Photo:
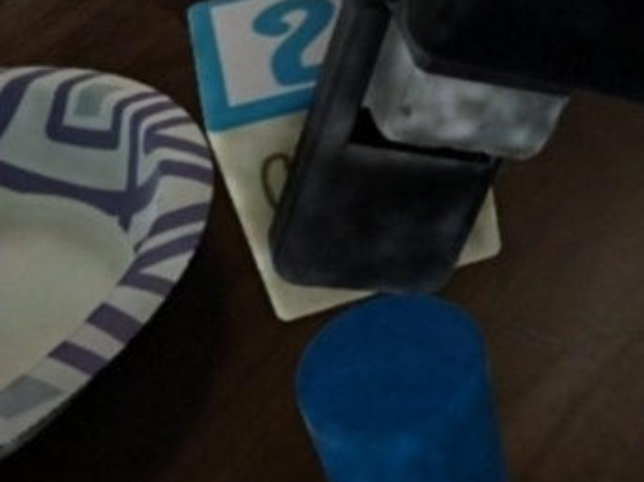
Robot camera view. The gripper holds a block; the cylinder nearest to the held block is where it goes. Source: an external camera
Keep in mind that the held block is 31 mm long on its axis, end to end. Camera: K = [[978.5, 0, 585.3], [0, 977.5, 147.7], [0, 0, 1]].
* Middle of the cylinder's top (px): (390, 360)
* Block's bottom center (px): (370, 219)
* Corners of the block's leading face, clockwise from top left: (251, 185), (443, 130), (504, 256), (281, 329)
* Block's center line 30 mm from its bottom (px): (320, 37)
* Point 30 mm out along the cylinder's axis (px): (349, 216)
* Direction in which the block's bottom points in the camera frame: [0.07, 0.78, 0.63]
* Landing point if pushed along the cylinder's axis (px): (402, 339)
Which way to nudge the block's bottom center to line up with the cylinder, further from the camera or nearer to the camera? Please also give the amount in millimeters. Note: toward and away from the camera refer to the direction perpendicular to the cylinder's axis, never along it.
Nearer, 3.4 mm
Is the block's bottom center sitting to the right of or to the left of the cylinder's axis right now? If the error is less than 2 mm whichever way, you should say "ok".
Right
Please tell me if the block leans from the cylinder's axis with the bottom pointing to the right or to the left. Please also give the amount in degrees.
Right, 1 degree
